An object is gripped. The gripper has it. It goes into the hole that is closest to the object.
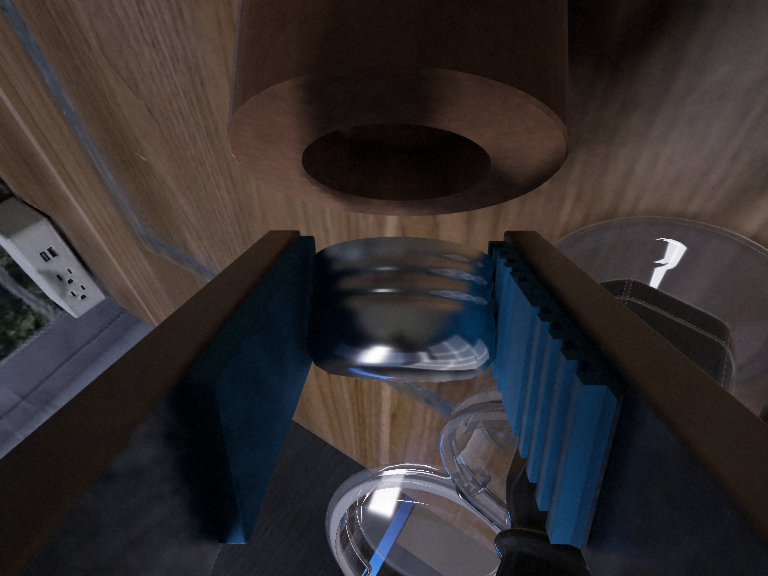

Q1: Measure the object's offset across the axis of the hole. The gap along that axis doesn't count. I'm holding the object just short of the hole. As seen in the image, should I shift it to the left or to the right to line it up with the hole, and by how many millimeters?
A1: To the left, 2 mm

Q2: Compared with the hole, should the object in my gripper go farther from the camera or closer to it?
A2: It should go closer to the camera.

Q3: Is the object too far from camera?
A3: Yes

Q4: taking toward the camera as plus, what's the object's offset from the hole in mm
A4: -2 mm

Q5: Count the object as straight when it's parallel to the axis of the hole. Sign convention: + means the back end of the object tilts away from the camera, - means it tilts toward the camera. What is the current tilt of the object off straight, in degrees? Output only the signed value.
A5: -6
